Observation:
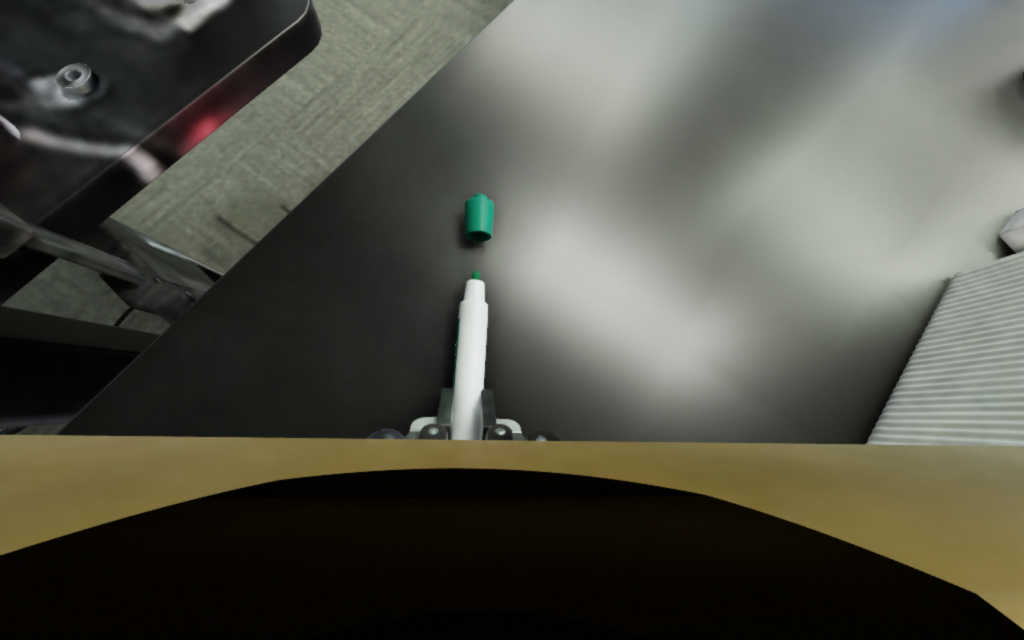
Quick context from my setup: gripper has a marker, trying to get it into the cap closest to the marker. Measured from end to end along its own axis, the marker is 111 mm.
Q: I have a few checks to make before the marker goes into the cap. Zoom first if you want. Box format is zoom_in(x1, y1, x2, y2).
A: zoom_in(400, 210, 540, 350)
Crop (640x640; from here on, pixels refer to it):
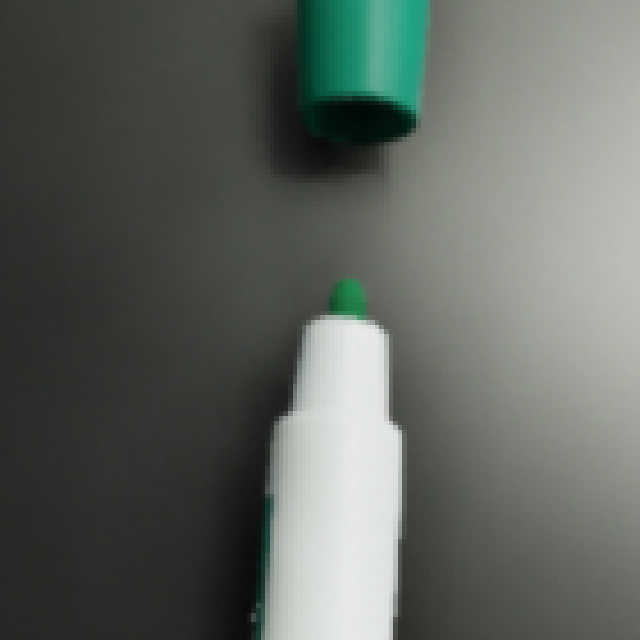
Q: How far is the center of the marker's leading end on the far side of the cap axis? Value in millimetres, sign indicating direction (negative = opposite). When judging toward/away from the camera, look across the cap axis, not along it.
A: -0.2
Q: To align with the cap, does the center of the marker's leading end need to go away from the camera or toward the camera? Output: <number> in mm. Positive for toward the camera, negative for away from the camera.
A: -0.2
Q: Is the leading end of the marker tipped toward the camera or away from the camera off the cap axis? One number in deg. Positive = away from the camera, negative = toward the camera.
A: 1
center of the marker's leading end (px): [348, 282]
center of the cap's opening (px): [359, 121]
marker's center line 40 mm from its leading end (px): [328, 567]
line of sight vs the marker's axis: 69°
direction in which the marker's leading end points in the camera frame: [0.04, -0.97, 0.23]
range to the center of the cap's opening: 23.1 cm
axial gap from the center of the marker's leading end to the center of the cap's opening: 23.9 mm
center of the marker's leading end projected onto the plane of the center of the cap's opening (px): [358, 120]
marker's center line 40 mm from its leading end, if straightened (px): [332, 569]
